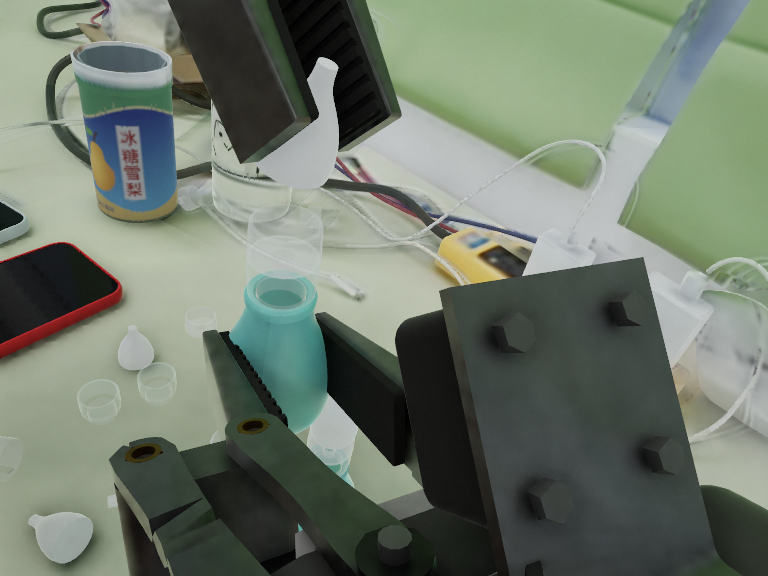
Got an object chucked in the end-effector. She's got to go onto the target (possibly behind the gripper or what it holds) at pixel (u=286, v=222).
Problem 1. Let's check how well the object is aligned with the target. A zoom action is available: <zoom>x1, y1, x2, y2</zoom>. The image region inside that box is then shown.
<zoom>120, 0, 410, 290</zoom>
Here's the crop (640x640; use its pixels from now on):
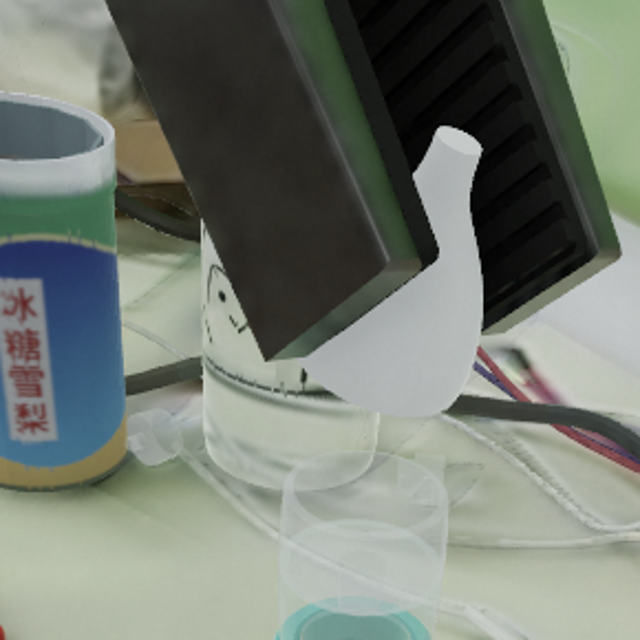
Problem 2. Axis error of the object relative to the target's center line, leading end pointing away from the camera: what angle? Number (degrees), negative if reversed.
8
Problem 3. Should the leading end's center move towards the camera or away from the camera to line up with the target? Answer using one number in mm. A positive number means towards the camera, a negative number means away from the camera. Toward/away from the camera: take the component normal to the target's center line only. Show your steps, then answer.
Leading end at (375, 357), target at (367, 490)
Gap along the axis ≈ 16.9 mm
Pushed straight on, it lands at (365, 488)
Its miss has a component of 1.5 px away from the camera
Scale that way ≈ 4.65 px/mm
Offset = 1.5 / 4.65 = 0.3 mm
=> 0.3
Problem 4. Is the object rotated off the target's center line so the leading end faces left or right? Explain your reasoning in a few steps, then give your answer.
Leading end at (375, 357)
20 mm back along its center line: (437, 196)
If it were straight, that would be at (391, 173)
The difference has a component of 48.1 px right
At about 10.34 px/mm, that's 48.1 / 10.34 = 4.7 mm
Its tail end leans asin(4.7 / 20) = 14° that way, so its leading end points left
=> Left
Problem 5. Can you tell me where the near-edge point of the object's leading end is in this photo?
(368, 411)
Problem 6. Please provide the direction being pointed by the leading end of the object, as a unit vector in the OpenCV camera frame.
[-0.41, 0.64, 0.65]
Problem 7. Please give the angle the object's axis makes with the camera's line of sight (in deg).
57 degrees
